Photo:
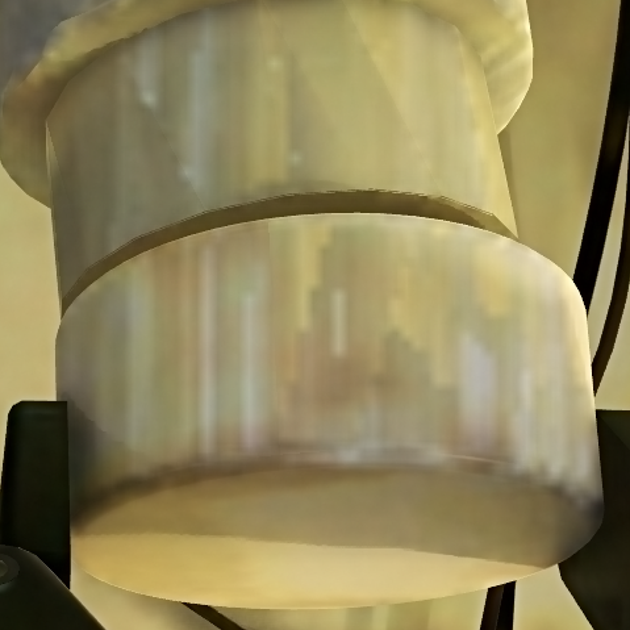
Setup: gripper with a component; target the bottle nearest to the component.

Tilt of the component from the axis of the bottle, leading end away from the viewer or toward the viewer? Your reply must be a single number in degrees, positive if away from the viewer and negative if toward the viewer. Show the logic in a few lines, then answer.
Leading end at [314, 334]
20 mm back along its center line: [323, 493]
If it were straight, that would be at [339, 495]
The difference has a component of 2.6 px toward the viewer
At about 2.19 px/mm, that's 2.6 / 2.19 = 1.2 mm
Its tail end leans asin(1.2 / 20) = 3° that way, so its leading end points away from the viewer
Answer: 3

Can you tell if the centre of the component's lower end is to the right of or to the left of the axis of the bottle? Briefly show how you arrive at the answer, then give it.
Leading end at [314, 334], bottle at [288, 299]
Gap along the axis ≈ 5.0 mm
Pushed straight on, it lands at [308, 295]
Its miss has a component of 20.5 px to the right
Scale that way ≈ 8.35 px/mm
Offset = 20.5 / 8.35 = 2.5 mm
Answer: right

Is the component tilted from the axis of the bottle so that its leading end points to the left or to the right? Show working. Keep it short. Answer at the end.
Leading end at [314, 334]
20 mm back along its center line: [323, 493]
If it were straight, that would be at [339, 495]
The difference has a component of 15.7 px to the left
At about 8.8 px/mm, that's 15.7 / 8.8 = 1.8 mm
Its tail end leans asin(1.8 / 20) = 5° that way, so its leading end points to the right
Answer: right
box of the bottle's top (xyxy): [62, 190, 518, 380]
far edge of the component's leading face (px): [325, 424]
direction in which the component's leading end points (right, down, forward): [0.00, -0.93, 0.37]
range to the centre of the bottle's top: 17.5 cm
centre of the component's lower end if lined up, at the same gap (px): [294, 338]
